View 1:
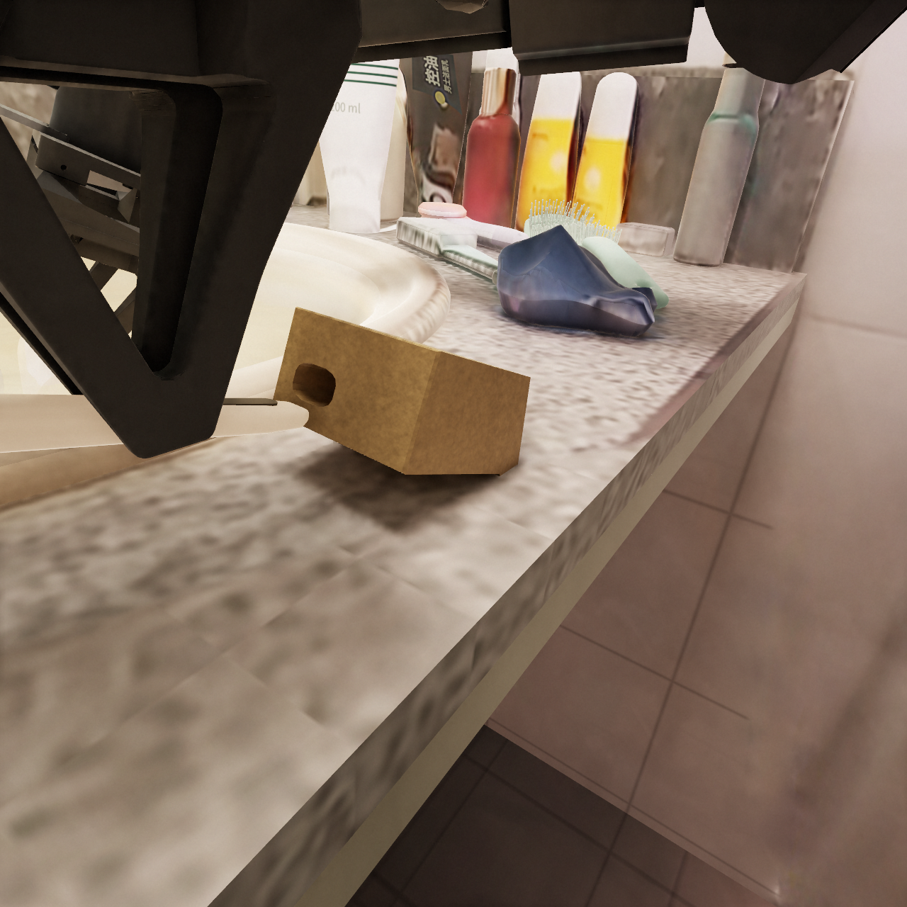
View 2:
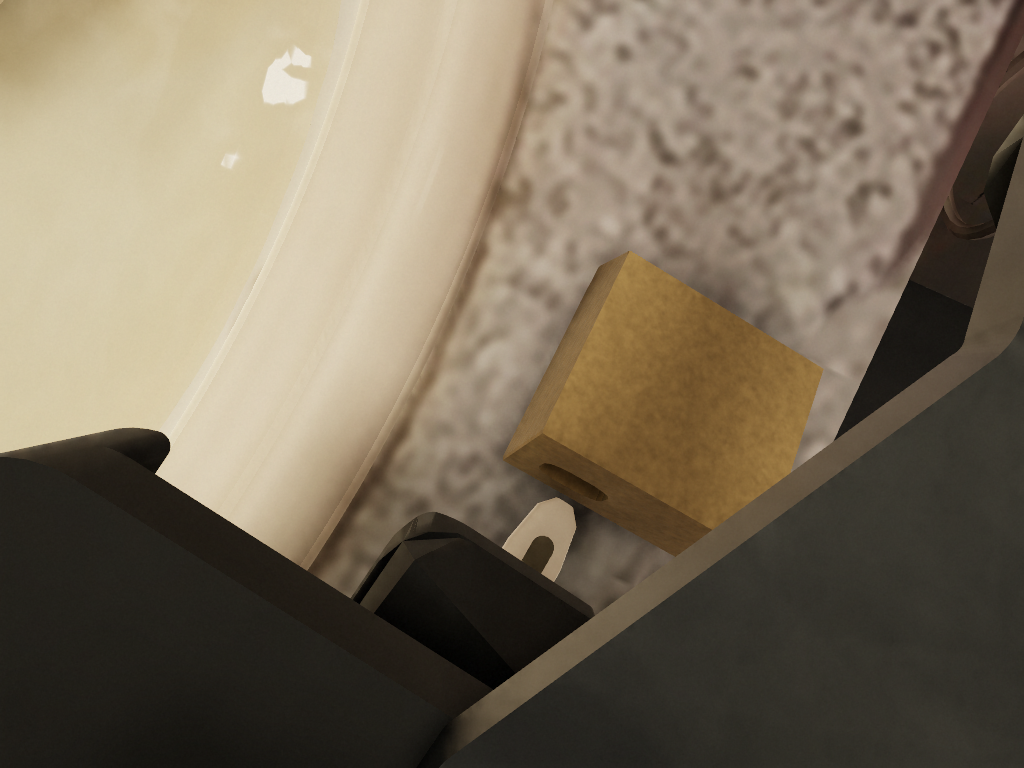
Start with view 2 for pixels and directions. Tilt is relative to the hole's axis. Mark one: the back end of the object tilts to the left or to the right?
left

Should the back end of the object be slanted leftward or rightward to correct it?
It should be slanted rightward.

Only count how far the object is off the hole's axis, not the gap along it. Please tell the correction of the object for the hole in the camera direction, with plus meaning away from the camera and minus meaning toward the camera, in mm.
-7.3 mm

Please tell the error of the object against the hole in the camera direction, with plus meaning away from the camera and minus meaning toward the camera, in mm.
+7.3 mm

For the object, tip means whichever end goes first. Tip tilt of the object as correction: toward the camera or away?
As correction, the tip should be tilted 6° away from the camera.

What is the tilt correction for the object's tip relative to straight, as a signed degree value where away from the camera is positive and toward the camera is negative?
+6°

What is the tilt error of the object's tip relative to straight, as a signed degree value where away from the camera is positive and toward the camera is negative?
-6°
